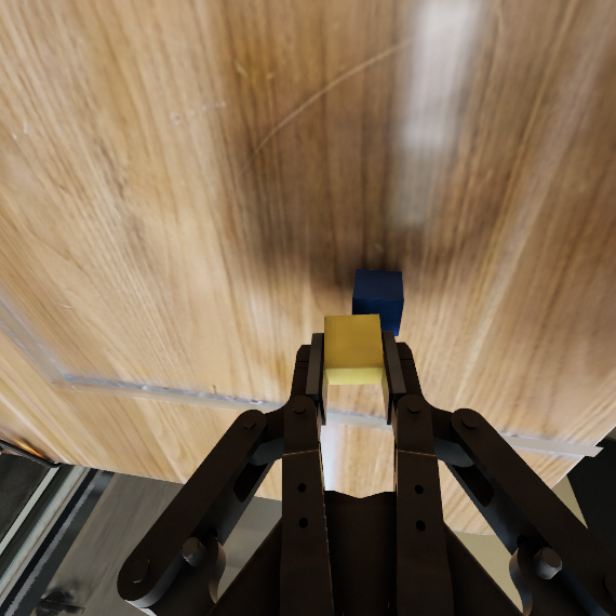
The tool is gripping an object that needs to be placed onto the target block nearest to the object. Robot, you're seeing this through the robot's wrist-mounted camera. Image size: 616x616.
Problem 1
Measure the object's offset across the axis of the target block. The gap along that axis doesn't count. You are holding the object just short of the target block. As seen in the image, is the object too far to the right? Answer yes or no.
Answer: No

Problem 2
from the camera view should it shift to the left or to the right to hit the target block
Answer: to the right

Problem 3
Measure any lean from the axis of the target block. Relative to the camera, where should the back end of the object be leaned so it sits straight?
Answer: Toward the camera

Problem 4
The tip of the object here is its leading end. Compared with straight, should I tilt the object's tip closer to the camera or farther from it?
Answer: Farther from the camera.

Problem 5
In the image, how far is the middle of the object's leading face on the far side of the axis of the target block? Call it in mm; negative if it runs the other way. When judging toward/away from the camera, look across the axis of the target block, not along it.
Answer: +0.7

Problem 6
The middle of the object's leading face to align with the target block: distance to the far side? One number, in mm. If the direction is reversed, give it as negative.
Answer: -0.7

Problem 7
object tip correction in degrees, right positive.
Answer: 7

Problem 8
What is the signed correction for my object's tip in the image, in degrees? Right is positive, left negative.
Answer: 7°

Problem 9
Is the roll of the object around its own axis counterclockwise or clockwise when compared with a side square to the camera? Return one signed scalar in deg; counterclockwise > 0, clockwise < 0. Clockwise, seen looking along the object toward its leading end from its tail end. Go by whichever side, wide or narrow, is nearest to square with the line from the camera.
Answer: 0

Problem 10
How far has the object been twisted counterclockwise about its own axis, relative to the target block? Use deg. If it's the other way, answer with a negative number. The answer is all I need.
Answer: +2

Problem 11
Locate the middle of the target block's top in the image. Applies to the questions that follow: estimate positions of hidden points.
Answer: (376, 318)

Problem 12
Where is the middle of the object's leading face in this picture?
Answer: (352, 326)

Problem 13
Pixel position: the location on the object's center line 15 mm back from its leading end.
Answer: (353, 354)

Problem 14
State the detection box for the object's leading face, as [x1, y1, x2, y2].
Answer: [324, 313, 379, 337]

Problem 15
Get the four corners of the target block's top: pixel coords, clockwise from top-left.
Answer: (352, 297), (404, 301), (398, 337), (350, 333)

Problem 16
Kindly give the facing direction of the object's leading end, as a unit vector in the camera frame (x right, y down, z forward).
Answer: [0.01, -0.85, 0.53]

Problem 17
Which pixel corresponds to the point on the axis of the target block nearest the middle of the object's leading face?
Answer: (375, 327)

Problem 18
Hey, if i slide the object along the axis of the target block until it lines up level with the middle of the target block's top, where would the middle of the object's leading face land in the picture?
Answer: (353, 317)
